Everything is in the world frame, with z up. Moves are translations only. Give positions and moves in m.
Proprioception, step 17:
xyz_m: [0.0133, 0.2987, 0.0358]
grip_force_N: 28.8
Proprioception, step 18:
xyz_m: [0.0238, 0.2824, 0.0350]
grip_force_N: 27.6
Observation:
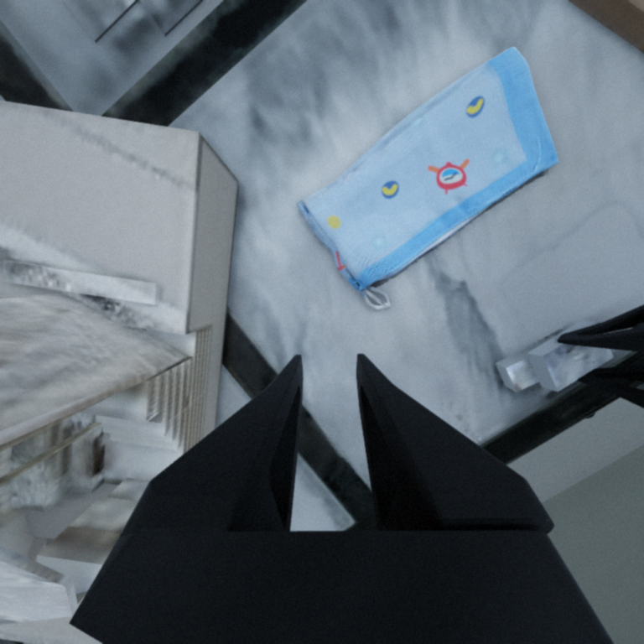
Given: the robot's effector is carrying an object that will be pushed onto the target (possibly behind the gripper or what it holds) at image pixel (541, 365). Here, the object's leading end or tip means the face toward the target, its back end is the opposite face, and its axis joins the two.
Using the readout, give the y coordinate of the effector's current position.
0.2824
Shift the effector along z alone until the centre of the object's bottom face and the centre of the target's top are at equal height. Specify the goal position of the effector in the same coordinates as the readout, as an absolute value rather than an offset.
[0.0238, 0.2824, 0.0273]
